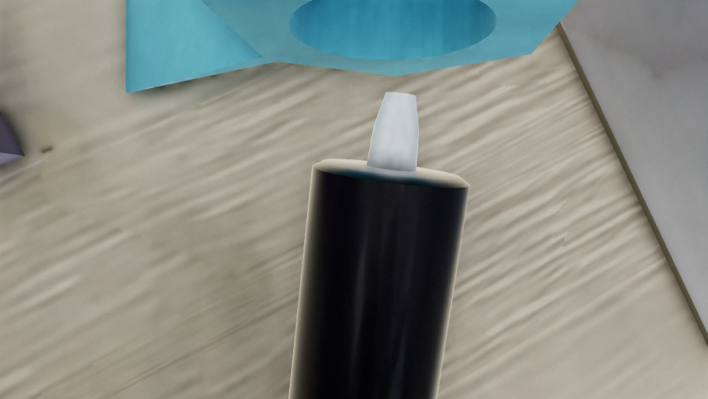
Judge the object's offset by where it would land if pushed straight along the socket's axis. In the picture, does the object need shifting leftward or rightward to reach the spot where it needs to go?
It needs shifting leftward.

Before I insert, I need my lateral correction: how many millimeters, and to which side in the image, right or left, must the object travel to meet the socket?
1.6 mm, left

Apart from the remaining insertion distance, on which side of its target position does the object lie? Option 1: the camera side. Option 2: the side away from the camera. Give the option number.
2

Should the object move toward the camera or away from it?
toward

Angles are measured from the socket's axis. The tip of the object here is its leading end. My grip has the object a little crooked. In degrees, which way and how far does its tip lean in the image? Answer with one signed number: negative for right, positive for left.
-6.5°

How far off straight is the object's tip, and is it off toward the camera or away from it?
7.2°, toward the camera

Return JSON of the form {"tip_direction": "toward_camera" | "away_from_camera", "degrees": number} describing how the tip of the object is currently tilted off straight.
{"tip_direction": "toward_camera", "degrees": 7.2}
